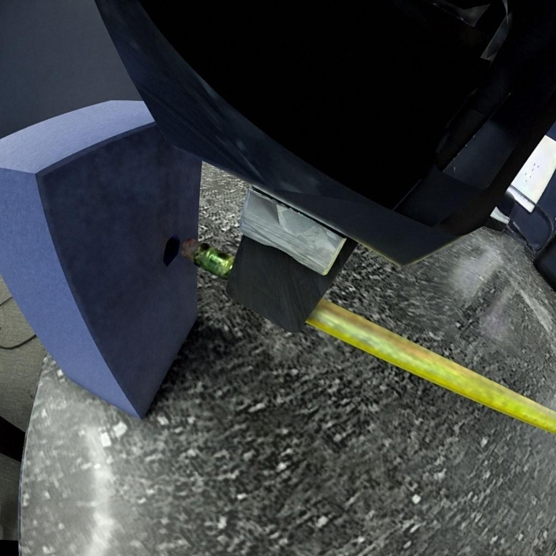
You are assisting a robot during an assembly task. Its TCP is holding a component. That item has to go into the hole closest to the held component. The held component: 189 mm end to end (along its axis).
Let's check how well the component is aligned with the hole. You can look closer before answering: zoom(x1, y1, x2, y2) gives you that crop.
zoom(150, 170, 270, 290)
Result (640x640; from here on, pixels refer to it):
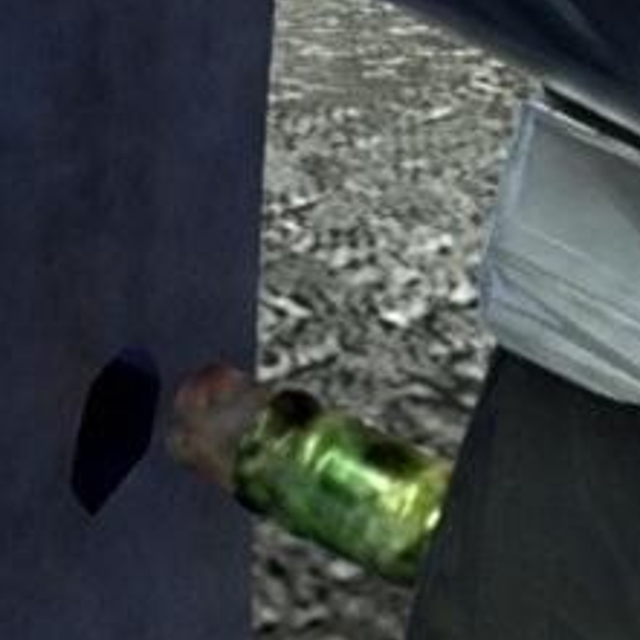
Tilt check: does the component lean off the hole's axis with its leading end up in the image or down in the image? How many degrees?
Up, 9 degrees
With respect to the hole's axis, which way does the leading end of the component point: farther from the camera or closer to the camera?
Farther
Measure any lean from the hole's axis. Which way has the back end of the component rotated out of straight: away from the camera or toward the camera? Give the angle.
Toward the camera, 7°
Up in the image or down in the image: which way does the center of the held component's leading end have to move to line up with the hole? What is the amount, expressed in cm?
Down, 0.24 cm
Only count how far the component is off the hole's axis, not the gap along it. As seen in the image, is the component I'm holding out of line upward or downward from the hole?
upward
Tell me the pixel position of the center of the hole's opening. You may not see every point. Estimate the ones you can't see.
(117, 430)
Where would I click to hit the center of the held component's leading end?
(193, 408)
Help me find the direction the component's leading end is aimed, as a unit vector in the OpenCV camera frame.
[-0.89, -0.43, 0.16]
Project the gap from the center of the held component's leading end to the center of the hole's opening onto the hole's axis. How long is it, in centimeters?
0.41 cm
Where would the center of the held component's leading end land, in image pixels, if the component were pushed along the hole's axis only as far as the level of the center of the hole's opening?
(131, 389)
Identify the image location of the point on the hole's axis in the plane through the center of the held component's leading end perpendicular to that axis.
(179, 449)
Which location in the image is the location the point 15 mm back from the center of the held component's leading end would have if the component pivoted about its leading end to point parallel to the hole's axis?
(438, 484)
